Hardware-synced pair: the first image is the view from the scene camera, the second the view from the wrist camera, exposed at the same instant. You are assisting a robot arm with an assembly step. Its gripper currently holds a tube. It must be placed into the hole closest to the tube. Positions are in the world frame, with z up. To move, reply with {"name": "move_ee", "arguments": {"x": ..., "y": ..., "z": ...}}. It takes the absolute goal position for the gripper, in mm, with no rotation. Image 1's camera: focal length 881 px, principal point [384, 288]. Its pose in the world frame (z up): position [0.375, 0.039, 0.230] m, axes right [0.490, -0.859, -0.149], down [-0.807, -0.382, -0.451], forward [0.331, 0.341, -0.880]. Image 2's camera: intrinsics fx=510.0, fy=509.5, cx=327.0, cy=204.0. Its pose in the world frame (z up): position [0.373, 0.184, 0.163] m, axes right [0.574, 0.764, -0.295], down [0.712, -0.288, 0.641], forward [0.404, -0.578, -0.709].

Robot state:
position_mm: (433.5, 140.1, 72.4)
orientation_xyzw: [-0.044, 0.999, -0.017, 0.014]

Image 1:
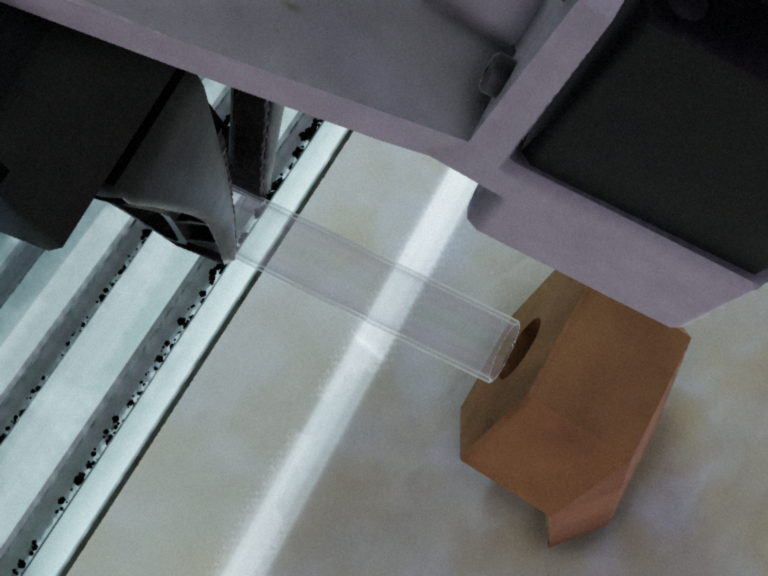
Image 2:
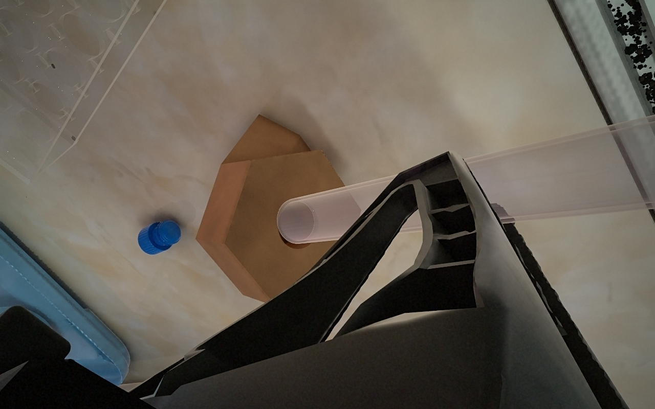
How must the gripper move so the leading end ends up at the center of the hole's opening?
{"name": "move_ee", "arguments": {"x": 436.4, "y": 137.8, "z": 70.6}}
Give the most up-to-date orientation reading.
[-0.044, 0.999, -0.017, 0.014]
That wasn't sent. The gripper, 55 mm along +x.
{"name": "move_ee", "arguments": {"x": 488.5, "y": 140.1, "z": 72.4}}
